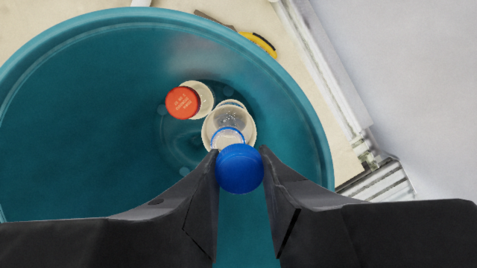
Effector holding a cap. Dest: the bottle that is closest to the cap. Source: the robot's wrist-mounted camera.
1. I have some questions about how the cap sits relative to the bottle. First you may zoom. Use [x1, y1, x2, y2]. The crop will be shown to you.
[190, 120, 290, 220]
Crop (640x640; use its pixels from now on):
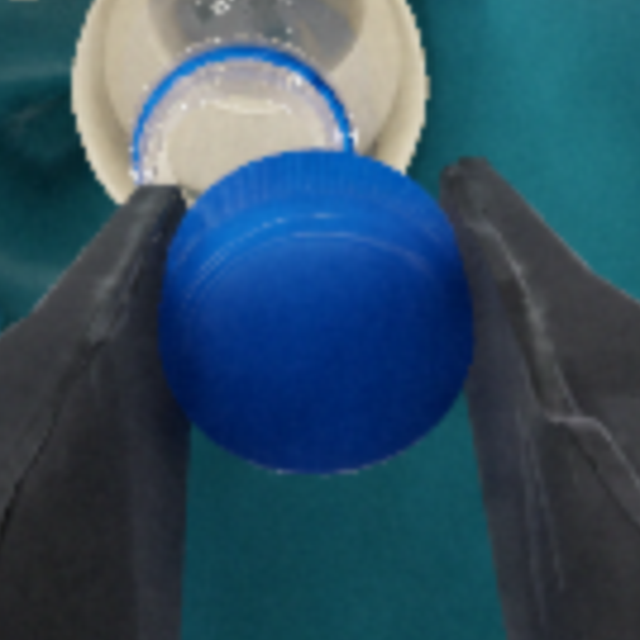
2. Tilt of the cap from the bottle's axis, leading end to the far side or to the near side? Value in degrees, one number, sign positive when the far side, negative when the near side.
-8
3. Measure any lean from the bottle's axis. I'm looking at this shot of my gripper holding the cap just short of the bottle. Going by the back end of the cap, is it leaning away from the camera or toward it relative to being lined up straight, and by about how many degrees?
Away from the camera, 8°
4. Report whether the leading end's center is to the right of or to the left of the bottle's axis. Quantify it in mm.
8.5 mm right
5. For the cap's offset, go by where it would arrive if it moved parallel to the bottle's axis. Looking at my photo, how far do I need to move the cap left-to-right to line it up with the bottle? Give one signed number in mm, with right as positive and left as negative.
-8.5 mm
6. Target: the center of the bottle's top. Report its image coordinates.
[240, 179]
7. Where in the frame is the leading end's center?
[314, 284]
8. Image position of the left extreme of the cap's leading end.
[164, 284]
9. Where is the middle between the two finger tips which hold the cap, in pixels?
[308, 157]
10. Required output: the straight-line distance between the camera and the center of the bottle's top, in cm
16.9 cm
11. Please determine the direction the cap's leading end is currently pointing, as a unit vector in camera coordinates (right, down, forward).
[-0.02, -0.34, 0.94]
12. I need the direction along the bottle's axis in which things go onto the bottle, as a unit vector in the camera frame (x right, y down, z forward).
[-0.02, -0.20, 0.98]
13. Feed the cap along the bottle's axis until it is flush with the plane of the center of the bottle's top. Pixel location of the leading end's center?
[306, 189]
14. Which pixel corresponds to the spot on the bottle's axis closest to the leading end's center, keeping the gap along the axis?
[230, 272]
